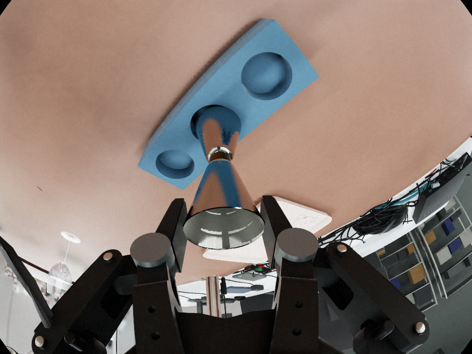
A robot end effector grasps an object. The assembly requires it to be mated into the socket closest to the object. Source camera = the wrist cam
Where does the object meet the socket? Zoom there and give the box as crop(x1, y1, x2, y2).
crop(120, 90, 330, 300)
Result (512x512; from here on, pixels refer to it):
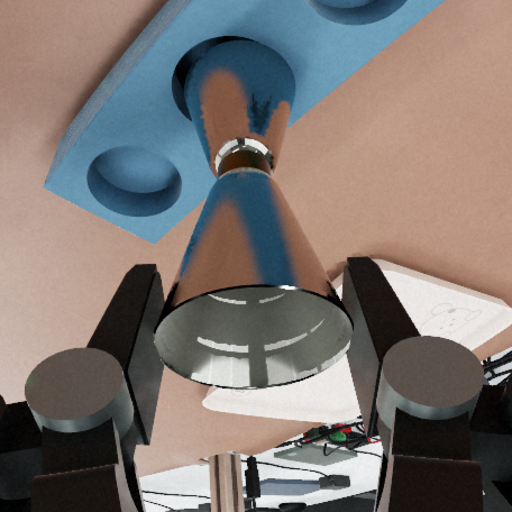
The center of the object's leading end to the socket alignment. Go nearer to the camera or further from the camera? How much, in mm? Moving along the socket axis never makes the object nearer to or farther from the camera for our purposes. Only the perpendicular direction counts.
0 mm
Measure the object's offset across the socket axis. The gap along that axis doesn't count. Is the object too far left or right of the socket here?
right
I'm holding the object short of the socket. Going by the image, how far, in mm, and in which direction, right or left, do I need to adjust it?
5 mm, left
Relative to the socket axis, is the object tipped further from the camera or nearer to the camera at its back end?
Nearer
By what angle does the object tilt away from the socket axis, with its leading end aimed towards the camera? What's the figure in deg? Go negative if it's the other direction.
-3.4
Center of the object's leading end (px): x=240, y=91
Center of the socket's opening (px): x=228, y=87
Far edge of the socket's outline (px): x=230, y=132
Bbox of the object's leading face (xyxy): [184, 40, 295, 136]
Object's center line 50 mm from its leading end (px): x=243, y=165
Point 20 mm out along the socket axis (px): x=229, y=114
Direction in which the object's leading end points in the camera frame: [-0.09, -0.69, 0.72]
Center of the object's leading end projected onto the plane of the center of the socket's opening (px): x=239, y=86
